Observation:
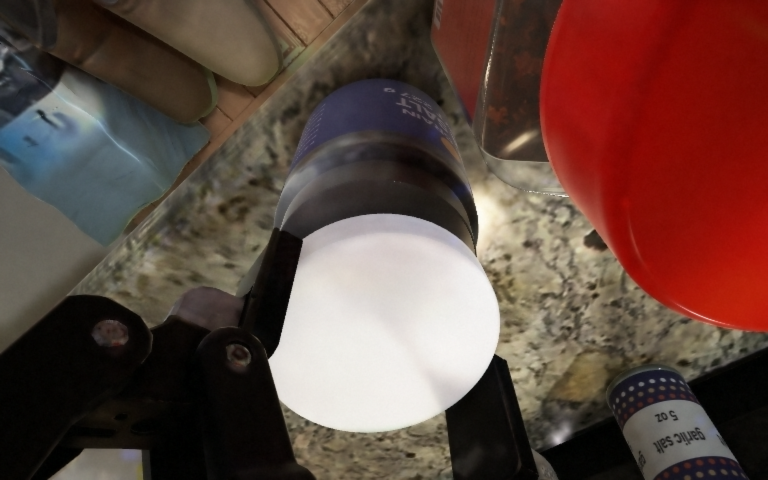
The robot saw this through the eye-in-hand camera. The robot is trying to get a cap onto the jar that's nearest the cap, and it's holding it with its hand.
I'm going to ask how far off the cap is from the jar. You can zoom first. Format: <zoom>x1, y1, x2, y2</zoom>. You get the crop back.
<zoom>90, 50, 520, 480</zoom>
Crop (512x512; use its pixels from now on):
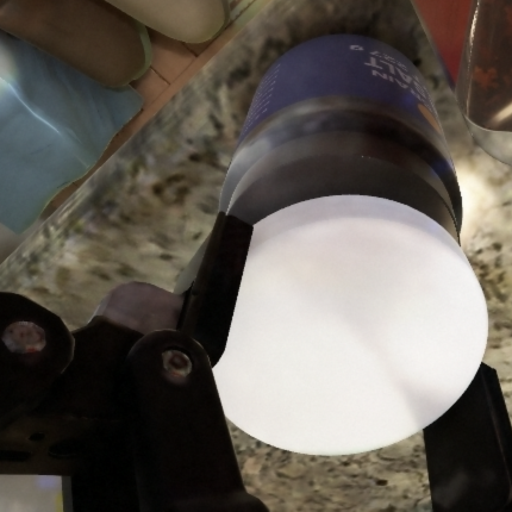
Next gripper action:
Tilt the cap's back end 5° to the left and 8° away from the viewer, pivoting on its leading end. Shift the cap 10.9 mm toward the viewer. Then push it straight on.
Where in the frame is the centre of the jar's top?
(339, 262)
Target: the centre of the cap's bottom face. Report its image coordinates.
(341, 320)
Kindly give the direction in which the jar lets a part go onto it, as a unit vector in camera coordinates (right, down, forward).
[-0.02, -0.57, 0.82]
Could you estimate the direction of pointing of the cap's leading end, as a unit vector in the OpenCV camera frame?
[-0.10, -0.44, 0.89]
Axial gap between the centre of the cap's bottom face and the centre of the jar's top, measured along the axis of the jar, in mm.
8.7 mm
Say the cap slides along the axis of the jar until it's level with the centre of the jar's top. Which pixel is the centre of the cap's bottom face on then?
(341, 296)
